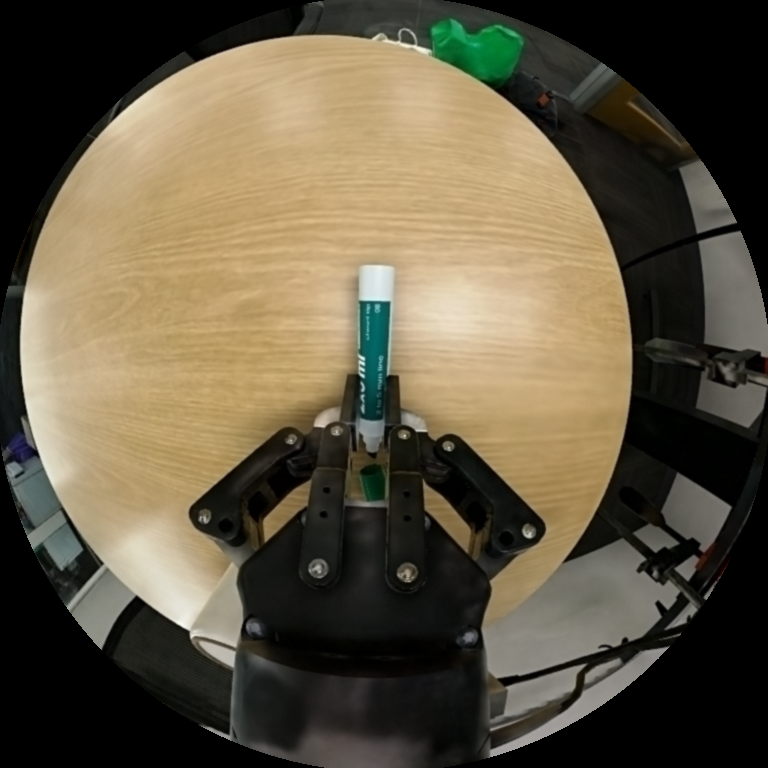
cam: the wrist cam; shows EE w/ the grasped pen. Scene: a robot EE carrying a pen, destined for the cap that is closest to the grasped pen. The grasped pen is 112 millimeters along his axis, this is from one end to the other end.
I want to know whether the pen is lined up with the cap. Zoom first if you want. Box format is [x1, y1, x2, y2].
[320, 390, 420, 490]
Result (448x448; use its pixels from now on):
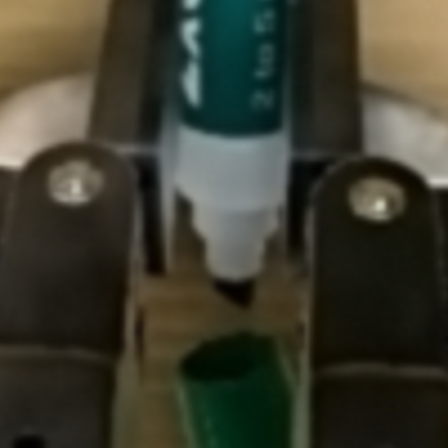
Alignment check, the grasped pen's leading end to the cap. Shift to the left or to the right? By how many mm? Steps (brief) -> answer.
Leading end at (240, 302), cap at (227, 357)
Gap along the axis ≈ 8.2 mm
Pushed straight in, it lands at (253, 351)
Its miss has a component of 27.5 px to the right
Scale that way ≈ 6.96 px/mm
Offset = 27.5 / 6.96 = 4.0 mm
Final answer: 4.0 mm left
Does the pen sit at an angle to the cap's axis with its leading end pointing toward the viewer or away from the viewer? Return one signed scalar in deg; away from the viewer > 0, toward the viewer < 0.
9
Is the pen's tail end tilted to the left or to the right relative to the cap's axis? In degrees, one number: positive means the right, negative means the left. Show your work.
Leading end at (240, 302)
30 mm back along its center line: (244, 111)
If it were straight, that would be at (188, 106)
The difference has a component of 52.3 px to the right
At about 7.6 px/mm, that's 52.3 / 7.6 = 6.9 mm
Its tail end leans asin(6.9 / 30) = 13° that way, so its leading end points to the left
Final answer: 13
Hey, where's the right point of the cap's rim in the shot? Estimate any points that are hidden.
(272, 345)
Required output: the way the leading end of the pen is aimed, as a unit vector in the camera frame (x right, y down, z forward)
[-0.04, 0.95, 0.32]
